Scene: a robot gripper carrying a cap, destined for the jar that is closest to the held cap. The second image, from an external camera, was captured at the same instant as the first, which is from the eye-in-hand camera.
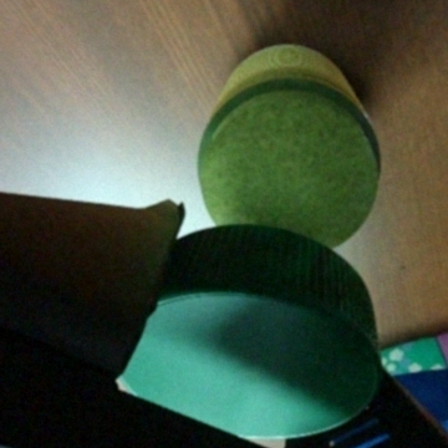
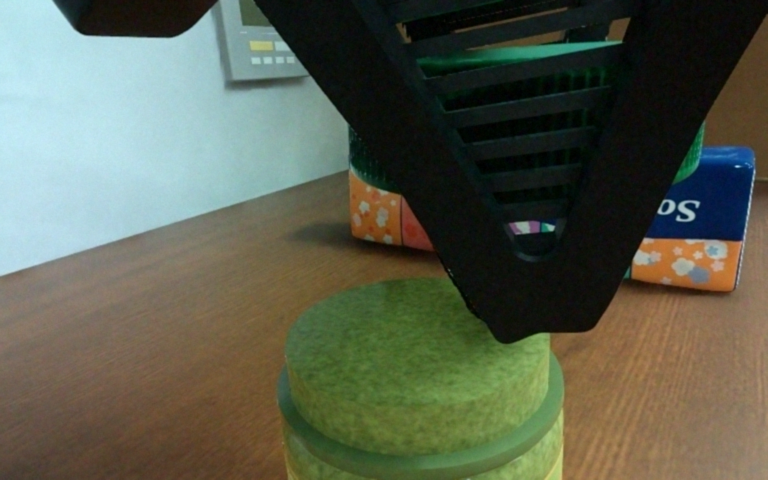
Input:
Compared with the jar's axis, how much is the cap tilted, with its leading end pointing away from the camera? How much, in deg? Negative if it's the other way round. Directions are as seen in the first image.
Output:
1

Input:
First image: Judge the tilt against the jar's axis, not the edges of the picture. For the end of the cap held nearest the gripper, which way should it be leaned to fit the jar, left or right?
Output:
right

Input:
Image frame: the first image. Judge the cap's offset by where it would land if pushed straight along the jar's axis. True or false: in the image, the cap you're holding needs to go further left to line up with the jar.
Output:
False

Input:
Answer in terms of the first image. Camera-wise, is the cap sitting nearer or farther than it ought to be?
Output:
farther

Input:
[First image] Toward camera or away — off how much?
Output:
20.1 mm away from the camera.
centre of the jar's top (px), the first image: (289, 194)
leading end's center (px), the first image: (256, 319)
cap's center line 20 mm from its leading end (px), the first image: (245, 383)
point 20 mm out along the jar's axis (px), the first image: (290, 229)
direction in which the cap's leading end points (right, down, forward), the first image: [0.05, -0.64, 0.77]
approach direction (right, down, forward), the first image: [0.00, -0.66, 0.75]
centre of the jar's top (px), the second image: (414, 325)
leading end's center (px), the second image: (510, 155)
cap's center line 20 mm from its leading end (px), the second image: (513, 52)
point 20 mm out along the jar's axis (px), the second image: (409, 242)
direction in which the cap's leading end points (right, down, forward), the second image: [0.07, 0.93, 0.37]
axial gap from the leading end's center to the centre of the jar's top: 36.9 mm
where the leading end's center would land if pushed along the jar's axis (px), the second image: (509, 316)
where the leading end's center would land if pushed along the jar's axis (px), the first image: (262, 240)

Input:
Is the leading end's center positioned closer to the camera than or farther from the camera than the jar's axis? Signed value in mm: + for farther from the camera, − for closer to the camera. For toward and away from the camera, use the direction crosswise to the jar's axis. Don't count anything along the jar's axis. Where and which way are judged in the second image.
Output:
4.2

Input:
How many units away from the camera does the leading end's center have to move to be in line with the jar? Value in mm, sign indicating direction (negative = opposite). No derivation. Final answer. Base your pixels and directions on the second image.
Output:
-4.2
